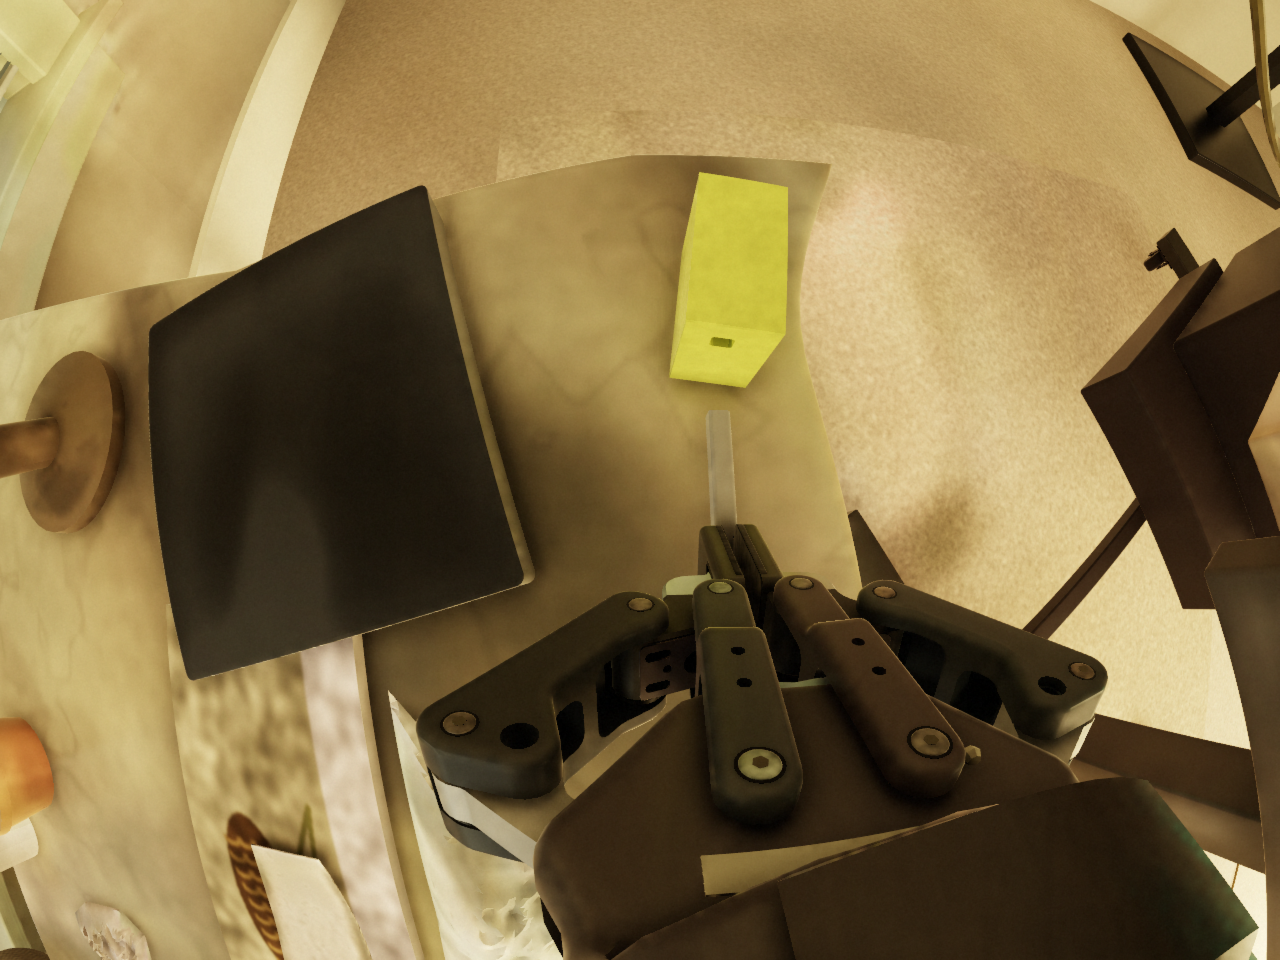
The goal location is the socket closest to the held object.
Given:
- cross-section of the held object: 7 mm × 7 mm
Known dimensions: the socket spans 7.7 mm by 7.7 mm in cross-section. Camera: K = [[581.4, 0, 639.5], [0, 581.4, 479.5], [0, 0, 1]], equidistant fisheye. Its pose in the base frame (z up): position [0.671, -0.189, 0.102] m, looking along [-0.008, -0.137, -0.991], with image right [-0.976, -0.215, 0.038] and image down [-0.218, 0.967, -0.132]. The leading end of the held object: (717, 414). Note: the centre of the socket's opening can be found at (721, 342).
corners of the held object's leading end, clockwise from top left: (708, 409), (730, 410), (725, 419), (704, 418)
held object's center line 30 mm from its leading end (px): (722, 504)
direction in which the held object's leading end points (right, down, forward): [-0.01, -0.95, 0.30]
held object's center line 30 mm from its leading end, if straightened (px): (708, 507)
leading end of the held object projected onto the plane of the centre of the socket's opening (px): (722, 347)
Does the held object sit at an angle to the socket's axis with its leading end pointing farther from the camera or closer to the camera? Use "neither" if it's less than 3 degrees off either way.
farther
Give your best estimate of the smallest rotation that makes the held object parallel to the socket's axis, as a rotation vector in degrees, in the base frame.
[-10, -1, -7]
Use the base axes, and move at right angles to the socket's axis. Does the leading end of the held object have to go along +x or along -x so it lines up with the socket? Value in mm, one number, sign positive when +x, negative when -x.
+1.1
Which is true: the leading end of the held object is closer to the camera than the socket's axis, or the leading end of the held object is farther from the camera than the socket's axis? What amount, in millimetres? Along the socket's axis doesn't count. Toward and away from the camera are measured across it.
farther, 4.5 mm
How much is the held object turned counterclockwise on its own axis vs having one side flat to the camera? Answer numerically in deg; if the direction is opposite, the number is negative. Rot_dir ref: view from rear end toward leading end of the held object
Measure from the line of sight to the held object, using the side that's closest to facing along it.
-13
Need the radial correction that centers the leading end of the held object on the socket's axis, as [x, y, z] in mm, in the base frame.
[1.1, 0.1, 4.3]
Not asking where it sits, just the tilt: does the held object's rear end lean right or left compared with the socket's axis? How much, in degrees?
right, 8 degrees
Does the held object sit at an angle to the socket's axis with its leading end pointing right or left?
left
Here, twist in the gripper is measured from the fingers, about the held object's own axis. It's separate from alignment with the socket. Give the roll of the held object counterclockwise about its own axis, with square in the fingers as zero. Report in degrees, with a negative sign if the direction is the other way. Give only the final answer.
-4
